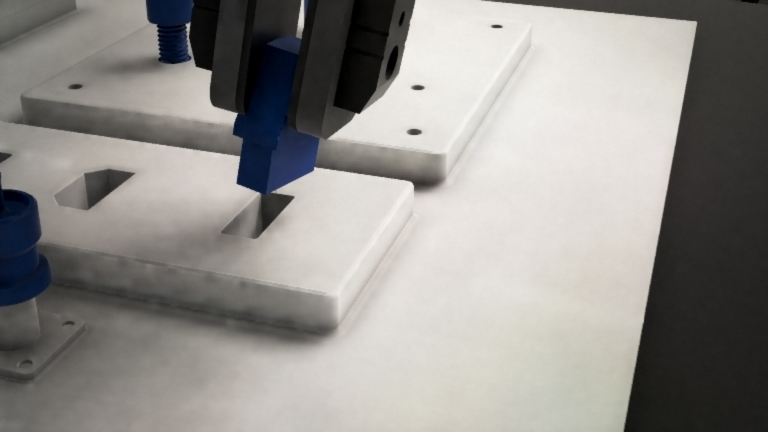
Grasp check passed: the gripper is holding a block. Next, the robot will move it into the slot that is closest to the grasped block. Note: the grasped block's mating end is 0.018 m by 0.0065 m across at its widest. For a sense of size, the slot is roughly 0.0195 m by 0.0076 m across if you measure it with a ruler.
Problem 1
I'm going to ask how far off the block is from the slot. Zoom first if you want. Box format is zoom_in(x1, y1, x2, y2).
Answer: zoom_in(140, 0, 500, 360)
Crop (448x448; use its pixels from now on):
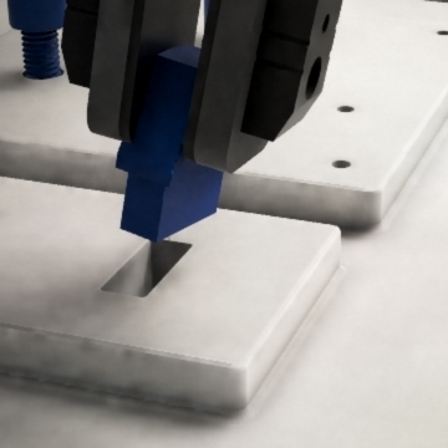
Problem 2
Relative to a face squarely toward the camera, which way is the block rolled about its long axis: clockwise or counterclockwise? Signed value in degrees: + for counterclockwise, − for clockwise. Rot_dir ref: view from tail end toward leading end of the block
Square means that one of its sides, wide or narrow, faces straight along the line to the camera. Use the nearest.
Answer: -28
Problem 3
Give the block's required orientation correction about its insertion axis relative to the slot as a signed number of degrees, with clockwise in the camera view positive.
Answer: -9°
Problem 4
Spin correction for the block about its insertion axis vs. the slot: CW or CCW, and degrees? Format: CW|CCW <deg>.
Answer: CCW 9
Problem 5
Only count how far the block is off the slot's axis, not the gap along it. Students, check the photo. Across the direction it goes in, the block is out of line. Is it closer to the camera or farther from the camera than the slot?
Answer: Closer
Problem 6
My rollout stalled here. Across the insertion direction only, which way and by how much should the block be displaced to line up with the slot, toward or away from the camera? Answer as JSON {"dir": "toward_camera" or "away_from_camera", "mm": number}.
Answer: {"dir": "away_from_camera", "mm": 1.8}
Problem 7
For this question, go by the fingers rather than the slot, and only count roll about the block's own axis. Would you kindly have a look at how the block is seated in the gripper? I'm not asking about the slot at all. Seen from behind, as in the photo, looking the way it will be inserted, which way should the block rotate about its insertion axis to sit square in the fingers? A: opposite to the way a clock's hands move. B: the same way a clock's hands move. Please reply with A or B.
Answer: A
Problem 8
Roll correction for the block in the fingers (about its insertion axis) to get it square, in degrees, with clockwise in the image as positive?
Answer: -9°
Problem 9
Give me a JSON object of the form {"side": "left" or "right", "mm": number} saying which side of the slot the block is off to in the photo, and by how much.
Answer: {"side": "right", "mm": 3.7}
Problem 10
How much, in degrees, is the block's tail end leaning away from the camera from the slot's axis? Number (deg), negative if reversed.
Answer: 2
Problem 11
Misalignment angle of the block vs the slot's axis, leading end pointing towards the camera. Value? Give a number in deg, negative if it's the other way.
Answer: 2
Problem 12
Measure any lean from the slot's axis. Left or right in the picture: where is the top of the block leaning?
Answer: Right
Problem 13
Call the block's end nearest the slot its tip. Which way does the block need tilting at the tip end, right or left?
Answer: Right
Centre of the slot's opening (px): [147, 265]
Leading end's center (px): [169, 220]
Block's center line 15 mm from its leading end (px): [184, 128]
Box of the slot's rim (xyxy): [98, 237, 193, 297]
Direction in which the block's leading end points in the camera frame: [-0.19, 0.90, 0.40]
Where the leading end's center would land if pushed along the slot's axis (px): [171, 270]
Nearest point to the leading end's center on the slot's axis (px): [145, 215]
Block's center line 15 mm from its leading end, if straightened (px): [166, 128]
